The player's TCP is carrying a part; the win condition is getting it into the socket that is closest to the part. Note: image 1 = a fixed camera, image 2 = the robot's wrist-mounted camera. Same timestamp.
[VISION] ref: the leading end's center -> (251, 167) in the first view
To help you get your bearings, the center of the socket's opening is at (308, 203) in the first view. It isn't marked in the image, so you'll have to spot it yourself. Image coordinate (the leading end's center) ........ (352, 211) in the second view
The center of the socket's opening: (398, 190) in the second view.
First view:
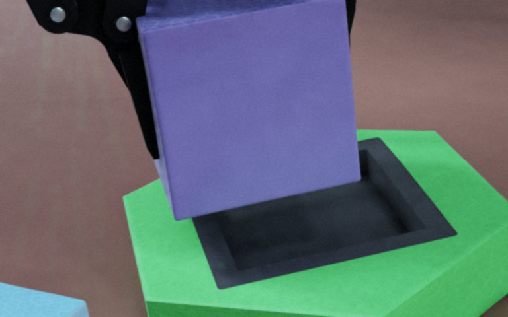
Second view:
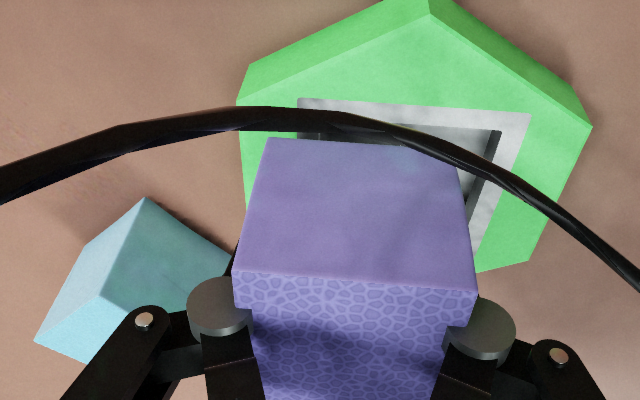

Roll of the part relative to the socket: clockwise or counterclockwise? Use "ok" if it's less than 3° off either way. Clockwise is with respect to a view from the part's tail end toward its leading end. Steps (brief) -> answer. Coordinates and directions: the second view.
Across its leading end, its midline runs from (269, 204) to (436, 218)
Matched to the socket, that would run from (269, 204) to (436, 218)
So it's rolled about 0°
So: ok
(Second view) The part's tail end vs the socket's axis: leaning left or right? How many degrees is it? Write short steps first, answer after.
Leading end at (352, 211)
50 mm back along its center line: (346, 323)
If it were straight, that would be at (345, 330)
The difference has a component of 1.4 px right
At about 3.42 px/mm, that's 1.4 / 3.42 = 0.4 mm
Its tail end leans asin(0.4 / 50) = 0° that way
So: 0°
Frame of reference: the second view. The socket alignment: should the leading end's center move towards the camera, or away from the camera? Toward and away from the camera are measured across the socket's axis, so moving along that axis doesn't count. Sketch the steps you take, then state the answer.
The second view: leading end at (352, 211), socket at (398, 190)
The first view: leading end at (251, 167), socket at (308, 203)
Let g be the gap along the axis, d the offset away from the second view's camera, and s the offset to the right in the second view
s ≈ -17.3 mm
In the second view it looks 6.9 mm out along the axis: 0.67 g + 0.74 d + 0.05 s = 6.9
In the first view it looks 14.3 mm out along the axis: 0.87 g - 0.46 d + 0.16 s = 14.3
Solving: g = 17.0 mm, d = -4.9 mm
So: Away
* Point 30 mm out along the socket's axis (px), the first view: (300, 125)
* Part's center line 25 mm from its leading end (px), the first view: (240, 97)
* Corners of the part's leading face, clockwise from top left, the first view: (151, 154), (313, 121), (366, 181), (174, 222)
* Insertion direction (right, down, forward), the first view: [0.12, 0.89, 0.44]
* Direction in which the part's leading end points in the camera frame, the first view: [0.13, 0.92, 0.38]
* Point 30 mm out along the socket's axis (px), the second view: (400, 248)
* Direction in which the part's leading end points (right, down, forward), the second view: [0.08, -0.63, 0.77]
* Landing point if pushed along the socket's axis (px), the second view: (353, 180)
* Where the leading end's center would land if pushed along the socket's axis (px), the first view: (256, 210)
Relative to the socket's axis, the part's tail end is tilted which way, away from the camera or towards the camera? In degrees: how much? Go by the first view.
4° away
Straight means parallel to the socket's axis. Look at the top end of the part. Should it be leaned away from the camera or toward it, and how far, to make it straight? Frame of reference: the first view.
Toward the camera, 4 degrees
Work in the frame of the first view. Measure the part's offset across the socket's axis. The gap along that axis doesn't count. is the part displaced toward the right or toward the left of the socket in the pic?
toward the left
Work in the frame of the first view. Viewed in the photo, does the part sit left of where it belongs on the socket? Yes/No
Yes
